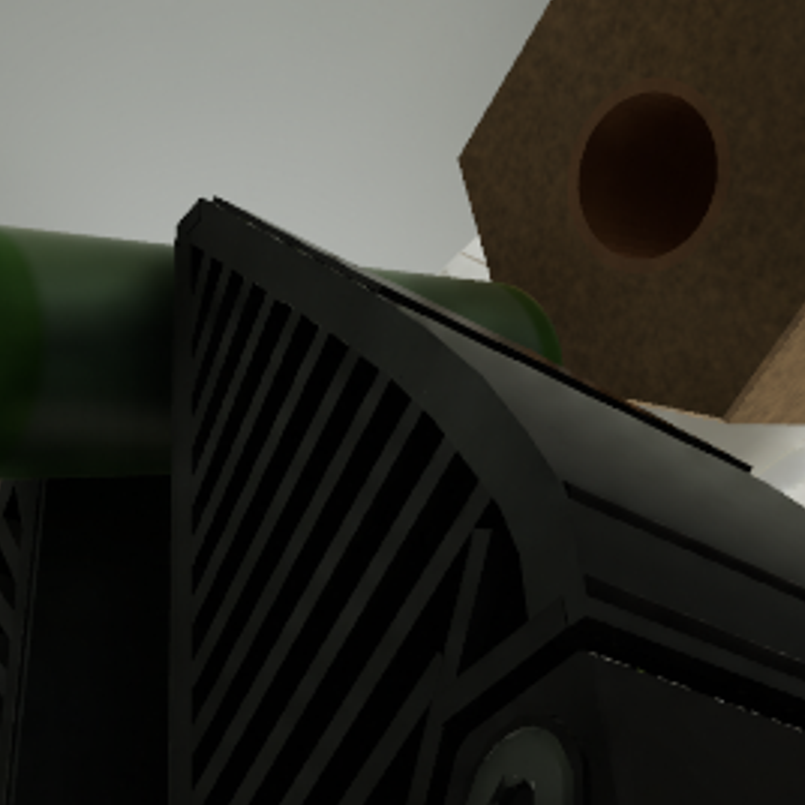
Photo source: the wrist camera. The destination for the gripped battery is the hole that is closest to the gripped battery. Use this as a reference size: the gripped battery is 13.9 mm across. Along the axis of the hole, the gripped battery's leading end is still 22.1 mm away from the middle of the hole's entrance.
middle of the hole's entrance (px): [645, 175]
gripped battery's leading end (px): [497, 373]
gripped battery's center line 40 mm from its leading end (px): [61, 354]
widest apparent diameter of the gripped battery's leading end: 181 px
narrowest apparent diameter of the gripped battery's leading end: 140 px
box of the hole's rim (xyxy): [578, 92, 717, 259]
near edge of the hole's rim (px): [716, 181]
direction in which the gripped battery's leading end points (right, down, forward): [0.64, 0.07, 0.77]
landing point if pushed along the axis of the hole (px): [660, 381]
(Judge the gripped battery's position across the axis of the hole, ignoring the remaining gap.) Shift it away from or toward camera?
Away
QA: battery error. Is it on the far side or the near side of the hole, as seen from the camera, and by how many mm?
Near side, 4.8 mm
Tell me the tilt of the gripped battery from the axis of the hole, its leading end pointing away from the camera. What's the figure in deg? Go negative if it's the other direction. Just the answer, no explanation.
2
